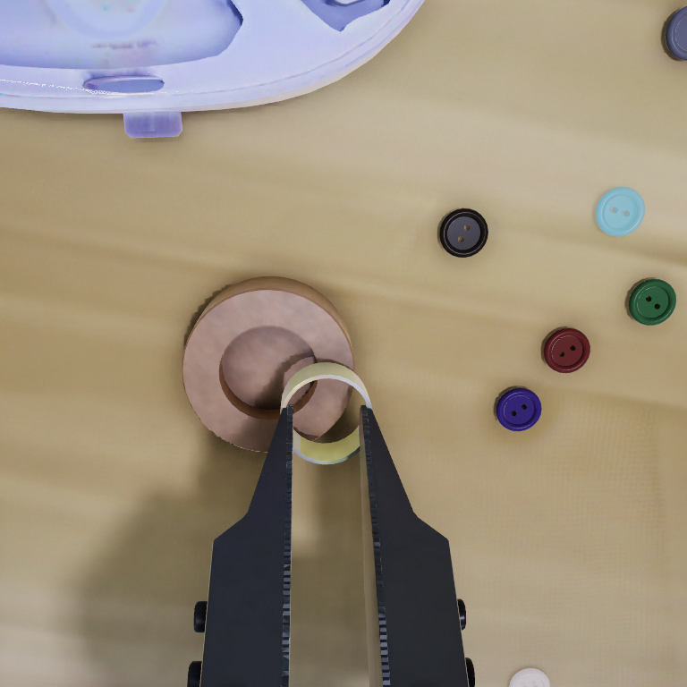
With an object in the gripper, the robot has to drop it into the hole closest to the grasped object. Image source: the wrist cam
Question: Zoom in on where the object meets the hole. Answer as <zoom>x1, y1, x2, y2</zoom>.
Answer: <zoom>150, 160, 500, 510</zoom>
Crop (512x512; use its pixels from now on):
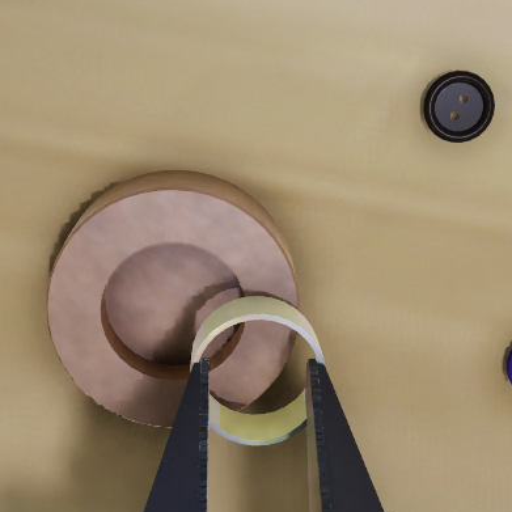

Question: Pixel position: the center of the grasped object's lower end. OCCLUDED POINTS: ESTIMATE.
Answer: (255, 358)

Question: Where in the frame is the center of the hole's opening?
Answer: (173, 312)

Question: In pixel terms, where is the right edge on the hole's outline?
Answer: (246, 315)

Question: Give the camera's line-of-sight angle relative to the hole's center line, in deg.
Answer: 18

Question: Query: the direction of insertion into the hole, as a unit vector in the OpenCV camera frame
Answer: [-0.05, -0.27, 0.96]

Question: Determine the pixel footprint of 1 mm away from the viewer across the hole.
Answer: 6.2

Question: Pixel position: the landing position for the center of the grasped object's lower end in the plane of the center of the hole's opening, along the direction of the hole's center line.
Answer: (255, 350)

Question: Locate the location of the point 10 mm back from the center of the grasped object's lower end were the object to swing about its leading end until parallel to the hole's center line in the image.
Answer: (257, 383)

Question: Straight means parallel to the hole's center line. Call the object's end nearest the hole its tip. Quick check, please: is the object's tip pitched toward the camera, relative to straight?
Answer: No

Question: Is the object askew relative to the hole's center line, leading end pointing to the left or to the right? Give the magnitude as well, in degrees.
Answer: 1° left

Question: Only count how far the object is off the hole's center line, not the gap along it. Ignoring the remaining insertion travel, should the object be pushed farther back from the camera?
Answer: No.
